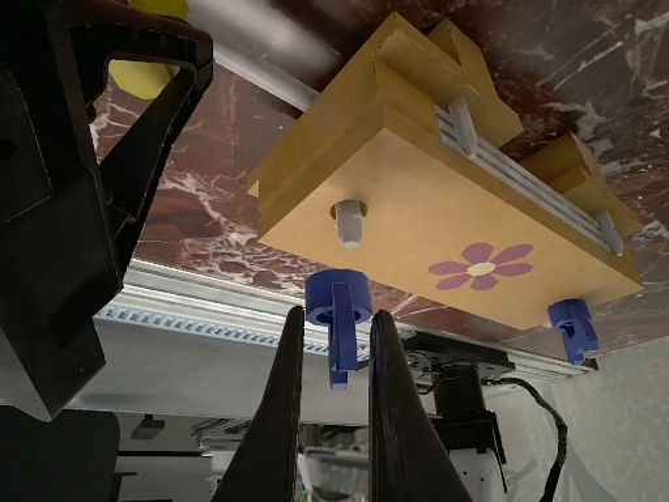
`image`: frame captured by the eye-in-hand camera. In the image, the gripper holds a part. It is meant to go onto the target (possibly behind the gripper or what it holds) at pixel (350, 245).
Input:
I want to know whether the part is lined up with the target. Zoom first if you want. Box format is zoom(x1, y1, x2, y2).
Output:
zoom(260, 200, 450, 390)
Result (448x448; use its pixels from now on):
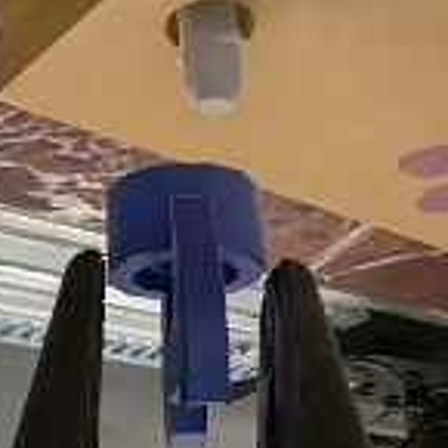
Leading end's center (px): (181, 192)
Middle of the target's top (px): (214, 106)
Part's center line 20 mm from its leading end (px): (189, 333)
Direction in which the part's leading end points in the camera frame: [-0.05, -0.89, 0.46]
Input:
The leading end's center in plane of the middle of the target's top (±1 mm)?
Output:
No
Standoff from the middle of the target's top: 16.2 mm
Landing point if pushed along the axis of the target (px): (175, 94)
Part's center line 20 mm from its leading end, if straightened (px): (190, 331)
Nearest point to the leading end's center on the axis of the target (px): (223, 202)
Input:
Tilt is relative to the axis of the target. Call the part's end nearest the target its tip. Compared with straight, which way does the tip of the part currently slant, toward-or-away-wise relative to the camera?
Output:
Toward the camera
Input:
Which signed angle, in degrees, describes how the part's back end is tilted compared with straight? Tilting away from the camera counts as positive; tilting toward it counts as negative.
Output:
+3.3°
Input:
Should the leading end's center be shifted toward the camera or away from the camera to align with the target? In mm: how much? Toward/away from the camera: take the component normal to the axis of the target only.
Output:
Away, 4.3 mm
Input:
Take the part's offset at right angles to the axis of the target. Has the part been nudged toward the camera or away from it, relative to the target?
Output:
Toward it
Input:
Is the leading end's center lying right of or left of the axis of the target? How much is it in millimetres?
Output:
Left, 5.7 mm
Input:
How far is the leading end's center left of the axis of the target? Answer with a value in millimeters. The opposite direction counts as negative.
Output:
5.7
